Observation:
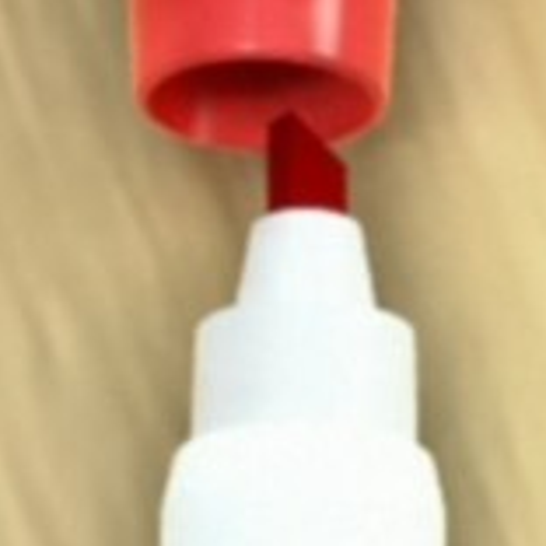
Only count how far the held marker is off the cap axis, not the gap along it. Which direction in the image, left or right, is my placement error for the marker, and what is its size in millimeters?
Right, 2.2 mm
